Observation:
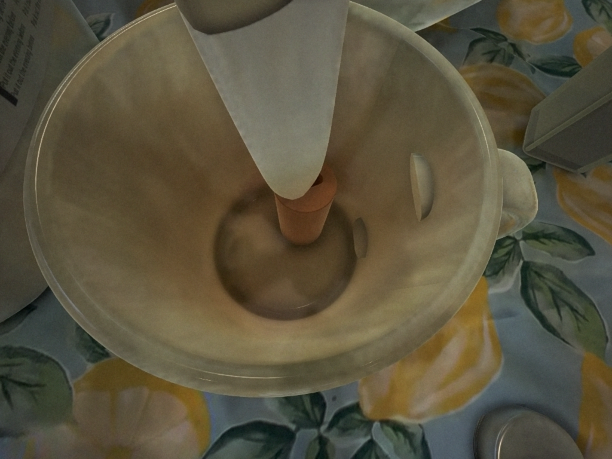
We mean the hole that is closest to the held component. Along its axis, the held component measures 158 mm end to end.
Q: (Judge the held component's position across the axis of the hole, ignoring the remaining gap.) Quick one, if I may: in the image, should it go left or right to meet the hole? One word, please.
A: right
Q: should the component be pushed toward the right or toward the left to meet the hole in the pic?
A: toward the right
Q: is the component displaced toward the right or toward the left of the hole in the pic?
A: toward the left
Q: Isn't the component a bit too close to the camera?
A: Yes
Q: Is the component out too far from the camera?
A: No
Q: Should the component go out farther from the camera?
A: Yes
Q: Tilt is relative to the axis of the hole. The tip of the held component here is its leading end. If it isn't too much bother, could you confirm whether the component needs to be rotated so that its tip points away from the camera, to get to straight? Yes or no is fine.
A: No
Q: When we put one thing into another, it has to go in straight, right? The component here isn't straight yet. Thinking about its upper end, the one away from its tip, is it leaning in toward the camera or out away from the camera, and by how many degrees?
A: In toward the camera, 14.5 degrees.
